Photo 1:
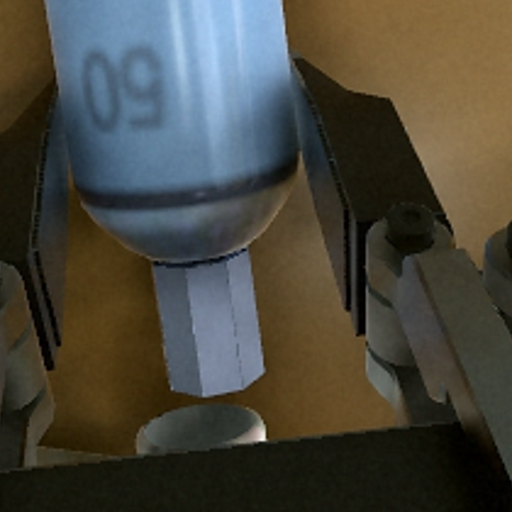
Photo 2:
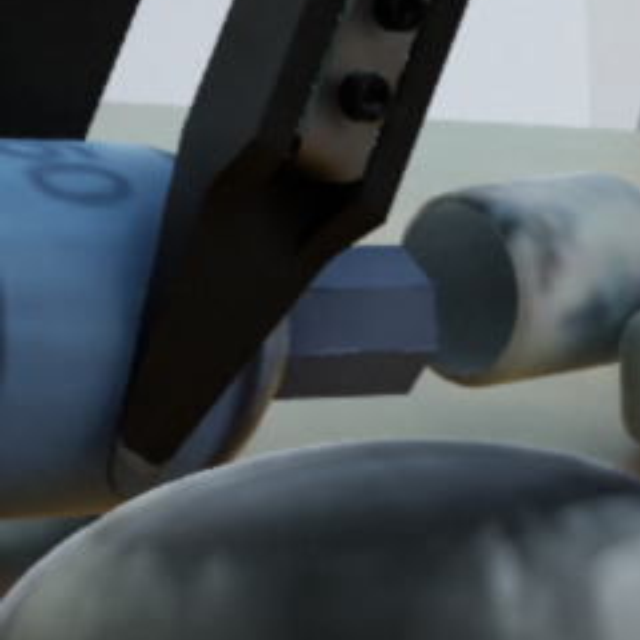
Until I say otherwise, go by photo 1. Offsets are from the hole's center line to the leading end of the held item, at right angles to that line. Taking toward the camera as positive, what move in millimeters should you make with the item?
2.8 mm
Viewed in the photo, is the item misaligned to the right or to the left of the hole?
Right
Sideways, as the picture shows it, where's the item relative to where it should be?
Too far right
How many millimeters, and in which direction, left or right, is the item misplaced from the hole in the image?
3.9 mm, right
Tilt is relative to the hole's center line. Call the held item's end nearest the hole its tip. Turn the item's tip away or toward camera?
toward
